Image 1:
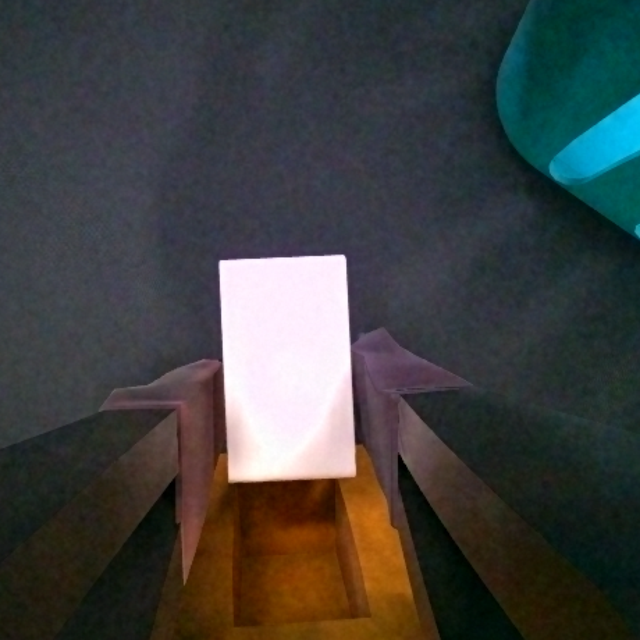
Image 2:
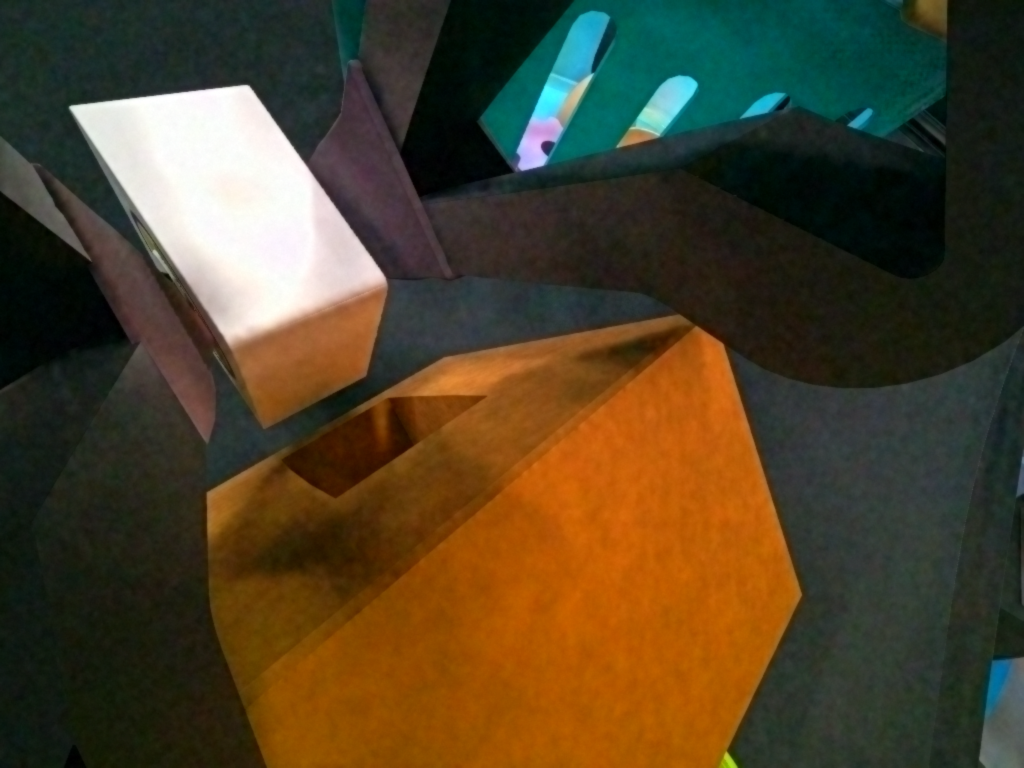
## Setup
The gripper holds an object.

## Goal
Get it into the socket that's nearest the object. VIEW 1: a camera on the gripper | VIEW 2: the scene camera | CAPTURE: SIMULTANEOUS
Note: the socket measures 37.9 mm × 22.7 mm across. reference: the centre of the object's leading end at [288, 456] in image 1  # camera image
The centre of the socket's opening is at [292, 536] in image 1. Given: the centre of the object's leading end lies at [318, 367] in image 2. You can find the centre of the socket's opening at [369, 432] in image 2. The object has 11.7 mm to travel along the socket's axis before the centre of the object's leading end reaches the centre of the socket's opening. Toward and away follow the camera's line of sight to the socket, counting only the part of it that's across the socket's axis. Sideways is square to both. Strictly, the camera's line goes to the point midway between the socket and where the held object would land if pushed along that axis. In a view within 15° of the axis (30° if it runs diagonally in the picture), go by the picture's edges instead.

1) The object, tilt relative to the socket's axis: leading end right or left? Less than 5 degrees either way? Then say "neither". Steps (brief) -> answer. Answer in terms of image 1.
Leading end at [288, 456]
30 mm back along its center line: [281, 304]
If it were straight, that would be at [282, 314]
The difference has a component of 0.8 px left
At about 5.28 px/mm, that's 0.8 / 5.28 = 0.2 mm
Its back end leans asin(0.2 / 30) = 0° that way
Answer: neither

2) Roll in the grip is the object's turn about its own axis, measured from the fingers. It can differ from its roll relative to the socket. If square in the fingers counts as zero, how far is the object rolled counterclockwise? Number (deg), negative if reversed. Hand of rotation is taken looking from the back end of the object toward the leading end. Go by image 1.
+4

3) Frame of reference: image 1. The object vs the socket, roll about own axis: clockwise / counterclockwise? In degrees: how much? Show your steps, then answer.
Across its leading end, its midline runs from [234, 459] to [341, 454]
Matched to the socket, that would run from [234, 459] to [341, 453]
So it's rolled about 1° clockwise
Answer: Clockwise, 1 degree

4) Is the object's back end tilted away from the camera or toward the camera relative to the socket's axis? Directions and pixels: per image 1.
Away

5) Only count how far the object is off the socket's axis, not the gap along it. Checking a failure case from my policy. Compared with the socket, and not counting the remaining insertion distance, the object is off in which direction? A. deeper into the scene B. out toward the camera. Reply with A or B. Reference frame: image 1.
A

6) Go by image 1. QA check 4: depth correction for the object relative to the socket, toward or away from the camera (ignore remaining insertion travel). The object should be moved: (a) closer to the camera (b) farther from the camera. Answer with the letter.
a
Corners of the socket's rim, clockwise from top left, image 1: [234, 477], [336, 470], [373, 617], [231, 627]
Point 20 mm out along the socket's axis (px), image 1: [289, 446]
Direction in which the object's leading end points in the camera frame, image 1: [0.04, 1.00, -0.03]
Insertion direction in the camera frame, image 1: [0.05, 0.94, 0.34]
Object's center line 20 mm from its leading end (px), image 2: [252, 271]
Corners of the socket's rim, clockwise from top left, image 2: [278, 460], [389, 396], [490, 394], [332, 500]
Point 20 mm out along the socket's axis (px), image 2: [300, 312]
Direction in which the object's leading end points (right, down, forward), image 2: [0.58, 0.81, -0.07]
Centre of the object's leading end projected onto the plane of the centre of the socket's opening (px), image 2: [354, 428]
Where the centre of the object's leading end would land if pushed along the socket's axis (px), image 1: [290, 505]

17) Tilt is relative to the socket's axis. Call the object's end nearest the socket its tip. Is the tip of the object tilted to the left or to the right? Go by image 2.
The tip is tilted to the right.
